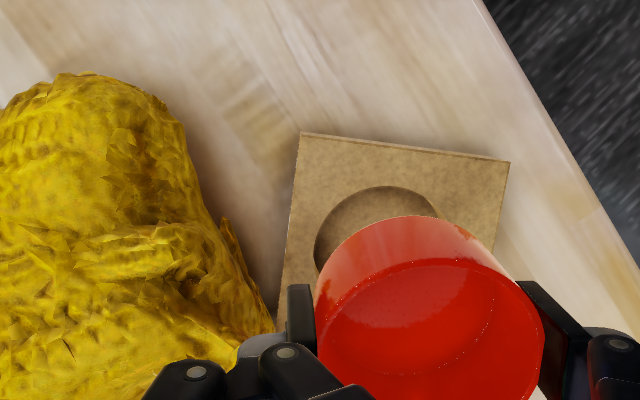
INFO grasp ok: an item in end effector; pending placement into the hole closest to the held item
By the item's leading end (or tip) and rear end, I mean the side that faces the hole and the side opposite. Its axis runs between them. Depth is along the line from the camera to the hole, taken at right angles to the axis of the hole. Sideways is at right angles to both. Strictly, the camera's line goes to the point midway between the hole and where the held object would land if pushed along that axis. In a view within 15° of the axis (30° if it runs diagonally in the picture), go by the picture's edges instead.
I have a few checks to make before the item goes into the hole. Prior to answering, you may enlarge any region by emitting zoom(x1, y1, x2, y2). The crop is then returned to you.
zoom(160, 10, 550, 400)
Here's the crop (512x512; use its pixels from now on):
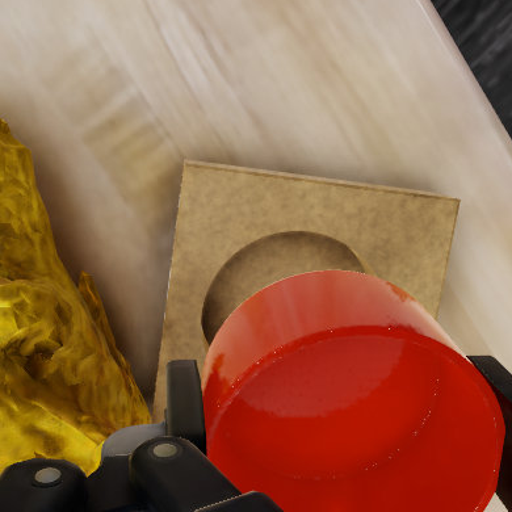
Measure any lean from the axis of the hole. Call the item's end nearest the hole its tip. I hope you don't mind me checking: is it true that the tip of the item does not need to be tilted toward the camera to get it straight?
Yes
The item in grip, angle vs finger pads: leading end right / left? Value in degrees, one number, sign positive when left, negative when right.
-1
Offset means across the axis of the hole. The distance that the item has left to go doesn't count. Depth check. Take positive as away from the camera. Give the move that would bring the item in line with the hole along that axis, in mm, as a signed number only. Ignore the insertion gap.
+4.1
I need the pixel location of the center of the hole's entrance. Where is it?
(294, 323)
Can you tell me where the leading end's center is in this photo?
(323, 380)
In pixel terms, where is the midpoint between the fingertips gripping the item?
(324, 385)
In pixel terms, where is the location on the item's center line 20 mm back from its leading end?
(339, 427)
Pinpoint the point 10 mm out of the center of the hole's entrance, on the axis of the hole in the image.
(299, 332)
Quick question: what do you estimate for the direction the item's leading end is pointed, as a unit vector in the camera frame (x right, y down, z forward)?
[-0.03, -0.35, 0.94]
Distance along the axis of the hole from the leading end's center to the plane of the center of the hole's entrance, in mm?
60.1 mm
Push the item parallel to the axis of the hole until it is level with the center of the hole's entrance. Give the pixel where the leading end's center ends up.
(287, 313)
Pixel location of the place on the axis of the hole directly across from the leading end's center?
(333, 392)
